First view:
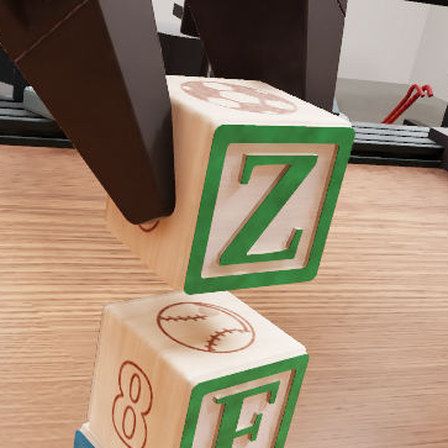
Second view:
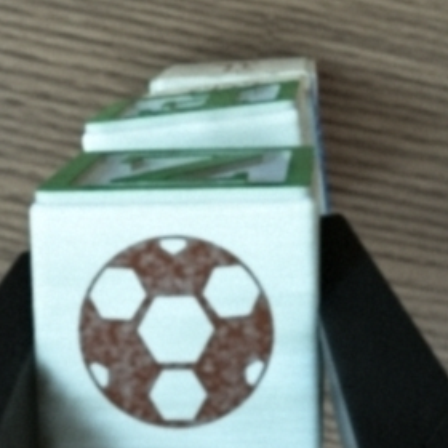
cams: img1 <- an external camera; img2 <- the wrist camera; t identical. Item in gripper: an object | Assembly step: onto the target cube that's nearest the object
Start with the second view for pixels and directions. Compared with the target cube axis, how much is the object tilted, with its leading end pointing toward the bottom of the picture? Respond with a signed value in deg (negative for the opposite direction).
0
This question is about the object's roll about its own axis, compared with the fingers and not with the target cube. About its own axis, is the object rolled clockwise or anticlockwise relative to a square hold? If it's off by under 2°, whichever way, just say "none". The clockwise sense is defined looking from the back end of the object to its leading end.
Clockwise
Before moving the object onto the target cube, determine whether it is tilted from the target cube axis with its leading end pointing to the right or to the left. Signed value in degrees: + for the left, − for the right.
-1
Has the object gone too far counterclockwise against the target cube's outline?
No
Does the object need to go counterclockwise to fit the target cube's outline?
Yes
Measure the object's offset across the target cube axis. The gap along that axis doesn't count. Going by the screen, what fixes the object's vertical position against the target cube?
Bring it higher
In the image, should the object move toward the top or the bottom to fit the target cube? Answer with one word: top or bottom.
top
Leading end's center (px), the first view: (206,254)
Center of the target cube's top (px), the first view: (206,325)
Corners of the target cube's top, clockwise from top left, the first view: (100,302), (218,280), (314,348), (191,383)
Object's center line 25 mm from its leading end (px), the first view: (233,123)
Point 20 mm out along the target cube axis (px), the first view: (225,230)
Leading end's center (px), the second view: (203,265)
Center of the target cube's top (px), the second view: (203,221)
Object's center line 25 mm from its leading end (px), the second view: (180,319)
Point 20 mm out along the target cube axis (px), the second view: (190,253)
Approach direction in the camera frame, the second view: [0.02, -0.06, 1.00]
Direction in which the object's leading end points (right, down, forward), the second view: [0.04, -0.06, 1.00]
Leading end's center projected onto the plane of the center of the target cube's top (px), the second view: (211,241)
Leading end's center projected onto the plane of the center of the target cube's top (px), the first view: (194,319)
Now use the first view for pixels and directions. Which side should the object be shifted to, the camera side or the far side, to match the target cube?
The camera side, 1.7 mm.
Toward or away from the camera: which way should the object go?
Toward the camera
